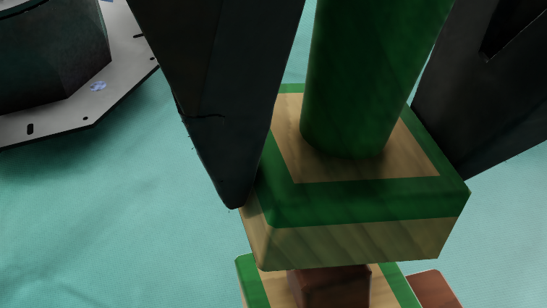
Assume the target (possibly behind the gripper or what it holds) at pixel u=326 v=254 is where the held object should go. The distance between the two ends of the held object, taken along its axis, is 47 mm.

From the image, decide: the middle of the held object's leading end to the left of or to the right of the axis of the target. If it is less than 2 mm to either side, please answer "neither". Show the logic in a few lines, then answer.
Leading end at [320, 202], target at [326, 254]
Gap along the axis ≈ 10.2 mm
Pushed straight on, it lands at [322, 240]
Its miss has a component of 3.7 px to the left
Scale that way ≈ 5.44 px/mm
Offset = 3.7 / 5.44 = 0.7 mm
Answer: neither

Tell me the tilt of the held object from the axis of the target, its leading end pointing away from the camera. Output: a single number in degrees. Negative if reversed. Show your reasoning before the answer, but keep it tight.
If it were straight, the held object would be seen about 45° from end-on
It's seen about 49° from end-on
Its upper end leans 49 - 45 = 4° further from the camera, so its leading end points nearer to the camera
Answer: -4

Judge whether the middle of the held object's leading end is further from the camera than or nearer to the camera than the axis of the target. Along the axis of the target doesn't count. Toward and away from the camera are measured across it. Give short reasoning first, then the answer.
Leading end at [320, 202], target at [326, 254]
Gap along the axis ≈ 10.2 mm
Pushed straight on, it lands at [322, 240]
Its miss has a component of 14.1 px further from the camera
Scale that way ≈ 4.02 px/mm
Offset = 14.1 / 4.02 = 3.5 mm
Answer: Further

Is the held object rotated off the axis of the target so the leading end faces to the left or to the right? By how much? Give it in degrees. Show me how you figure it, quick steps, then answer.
Leading end at [320, 202]
30 mm back along its center line: [365, 55]
If it were straight, that would be at [314, 59]
The difference has a component of 51.4 px to the right
At about 6.99 px/mm, that's 51.4 / 6.99 = 7.4 mm
Its upper end leans asin(7.4 / 30) = 14° that way, so its leading end points to the left
Answer: 14° left

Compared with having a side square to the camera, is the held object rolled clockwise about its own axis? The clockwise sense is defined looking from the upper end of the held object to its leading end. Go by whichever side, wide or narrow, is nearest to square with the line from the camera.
No
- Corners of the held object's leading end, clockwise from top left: [217, 151], [370, 144], [440, 262], [257, 276]
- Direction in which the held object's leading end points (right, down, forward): [-0.07, 0.73, 0.68]
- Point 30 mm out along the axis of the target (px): [321, 128]
